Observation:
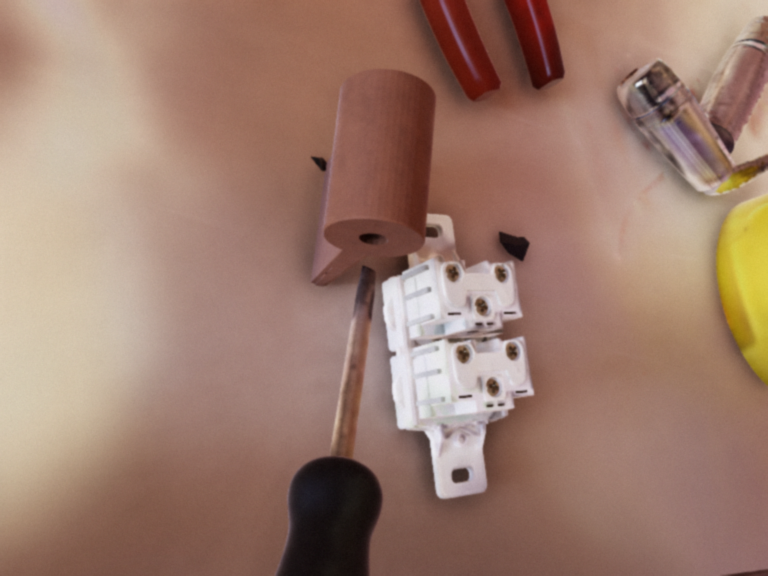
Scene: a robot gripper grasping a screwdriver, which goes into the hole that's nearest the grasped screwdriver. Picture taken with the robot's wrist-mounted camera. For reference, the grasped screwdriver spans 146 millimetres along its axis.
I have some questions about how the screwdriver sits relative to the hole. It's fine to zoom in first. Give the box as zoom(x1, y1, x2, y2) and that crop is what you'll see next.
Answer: zoom(260, 210, 440, 390)
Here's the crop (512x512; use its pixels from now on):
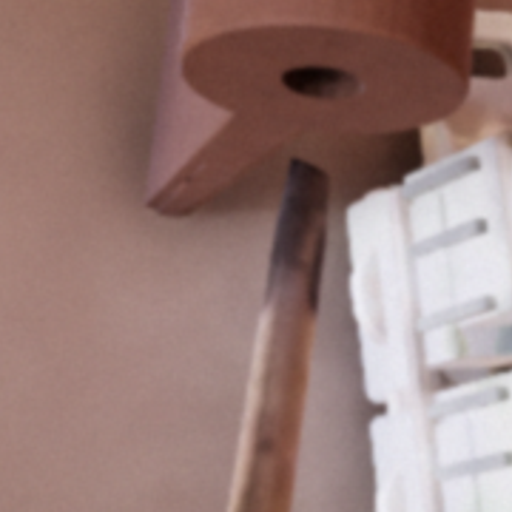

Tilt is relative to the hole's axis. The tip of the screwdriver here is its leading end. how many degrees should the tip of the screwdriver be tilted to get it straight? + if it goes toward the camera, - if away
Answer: +31°

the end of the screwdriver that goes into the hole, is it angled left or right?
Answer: right

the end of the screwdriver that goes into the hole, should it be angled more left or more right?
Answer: left

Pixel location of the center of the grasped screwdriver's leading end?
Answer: x=310, y=167

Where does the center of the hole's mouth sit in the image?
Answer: x=323, y=82

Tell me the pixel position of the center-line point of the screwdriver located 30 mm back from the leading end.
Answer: x=275, y=405

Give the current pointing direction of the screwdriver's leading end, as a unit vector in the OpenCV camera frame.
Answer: [0.08, -0.66, 0.75]

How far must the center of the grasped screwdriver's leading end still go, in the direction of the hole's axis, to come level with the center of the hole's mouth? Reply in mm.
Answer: 8.2 mm

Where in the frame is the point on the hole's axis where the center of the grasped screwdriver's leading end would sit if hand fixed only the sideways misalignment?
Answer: x=314, y=166

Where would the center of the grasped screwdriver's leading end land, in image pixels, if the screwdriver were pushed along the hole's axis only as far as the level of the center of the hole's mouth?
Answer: x=319, y=84

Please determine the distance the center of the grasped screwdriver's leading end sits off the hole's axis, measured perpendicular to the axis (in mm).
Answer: 0.6 mm
